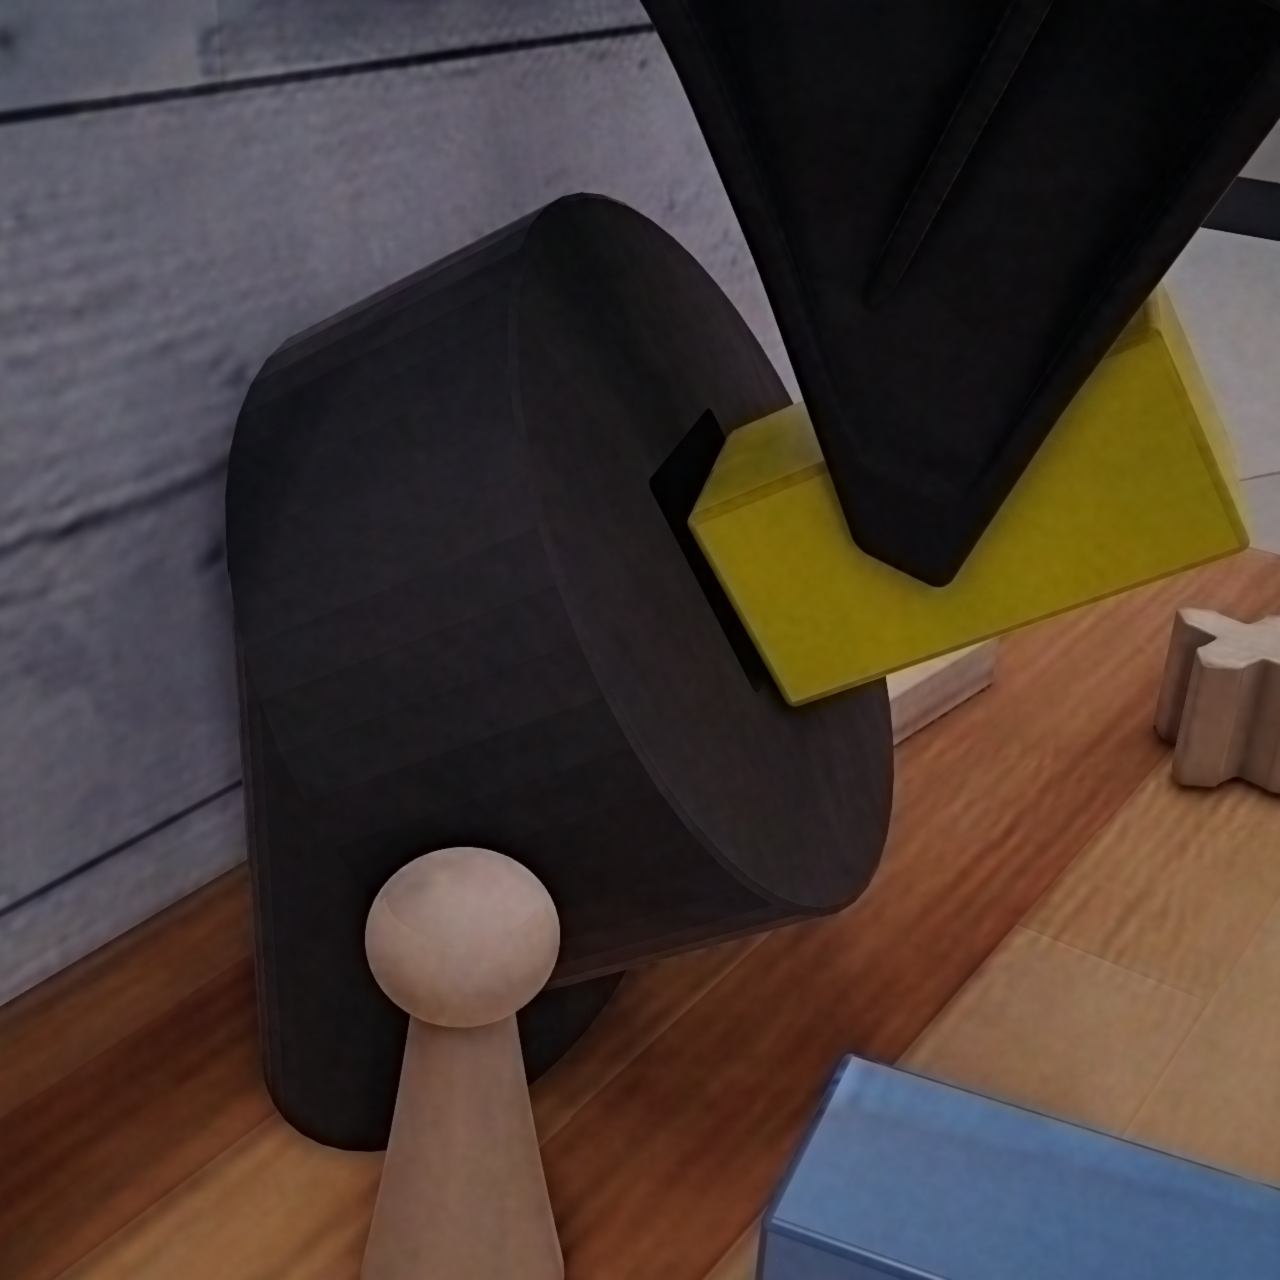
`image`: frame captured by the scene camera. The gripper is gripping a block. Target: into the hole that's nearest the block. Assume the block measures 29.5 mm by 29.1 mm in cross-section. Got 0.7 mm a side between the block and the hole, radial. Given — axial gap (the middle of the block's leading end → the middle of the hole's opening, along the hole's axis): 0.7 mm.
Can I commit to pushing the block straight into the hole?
Not yet. Turn the block 4.8° clockwise, as seen from its rear end. Move the block 3.9 mm up in the image and 3.4 mm closer to the camera. Then slide it straight in.
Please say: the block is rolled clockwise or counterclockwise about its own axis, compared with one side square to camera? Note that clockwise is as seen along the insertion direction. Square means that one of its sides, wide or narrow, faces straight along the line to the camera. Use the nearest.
counterclockwise
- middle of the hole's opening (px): x=732, y=545
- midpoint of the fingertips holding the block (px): x=908, y=513
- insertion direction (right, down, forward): [-0.85, 0.31, 0.43]
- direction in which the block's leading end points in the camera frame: [-0.85, 0.32, 0.42]
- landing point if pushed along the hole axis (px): x=751, y=569
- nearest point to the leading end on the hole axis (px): x=736, y=543
